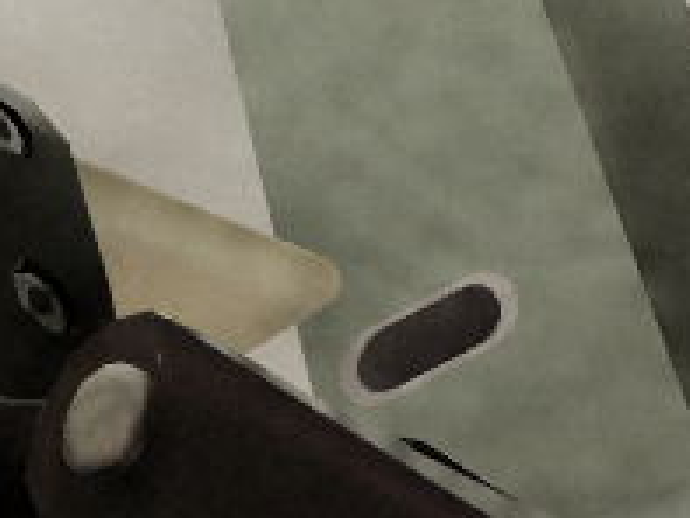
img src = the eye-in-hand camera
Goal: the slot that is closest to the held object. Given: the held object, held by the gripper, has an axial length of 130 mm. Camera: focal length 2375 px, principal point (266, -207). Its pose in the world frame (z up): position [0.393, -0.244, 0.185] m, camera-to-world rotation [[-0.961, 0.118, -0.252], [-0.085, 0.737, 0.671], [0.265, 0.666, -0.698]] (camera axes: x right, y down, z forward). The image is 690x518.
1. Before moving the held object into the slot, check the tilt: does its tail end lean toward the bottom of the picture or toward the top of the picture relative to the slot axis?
Down

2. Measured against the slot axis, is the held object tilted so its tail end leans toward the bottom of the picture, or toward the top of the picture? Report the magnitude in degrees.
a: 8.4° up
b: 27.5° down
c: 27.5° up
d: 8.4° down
d

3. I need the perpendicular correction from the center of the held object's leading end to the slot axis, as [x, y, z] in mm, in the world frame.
[-6.4, -5.2, 3.9]

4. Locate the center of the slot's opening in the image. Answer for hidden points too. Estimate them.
(427, 337)

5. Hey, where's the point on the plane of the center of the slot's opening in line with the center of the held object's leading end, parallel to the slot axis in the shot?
(339, 348)

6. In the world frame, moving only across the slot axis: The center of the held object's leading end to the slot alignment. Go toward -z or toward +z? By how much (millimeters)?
3.9 mm +z

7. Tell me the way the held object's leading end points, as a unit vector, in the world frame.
[-0.71, 0.70, -0.10]

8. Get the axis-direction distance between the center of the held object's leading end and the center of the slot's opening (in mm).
9.6

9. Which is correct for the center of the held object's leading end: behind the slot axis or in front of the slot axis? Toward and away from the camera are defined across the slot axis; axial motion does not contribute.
Behind

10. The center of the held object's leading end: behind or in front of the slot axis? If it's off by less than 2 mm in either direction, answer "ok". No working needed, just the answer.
Behind

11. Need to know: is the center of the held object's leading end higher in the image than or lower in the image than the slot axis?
Lower

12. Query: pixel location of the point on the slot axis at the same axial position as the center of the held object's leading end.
(372, 299)

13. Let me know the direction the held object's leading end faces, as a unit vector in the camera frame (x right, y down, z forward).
[0.59, 0.37, 0.71]

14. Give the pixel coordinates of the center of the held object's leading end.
(283, 310)

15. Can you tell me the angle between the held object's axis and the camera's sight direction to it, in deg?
38.7
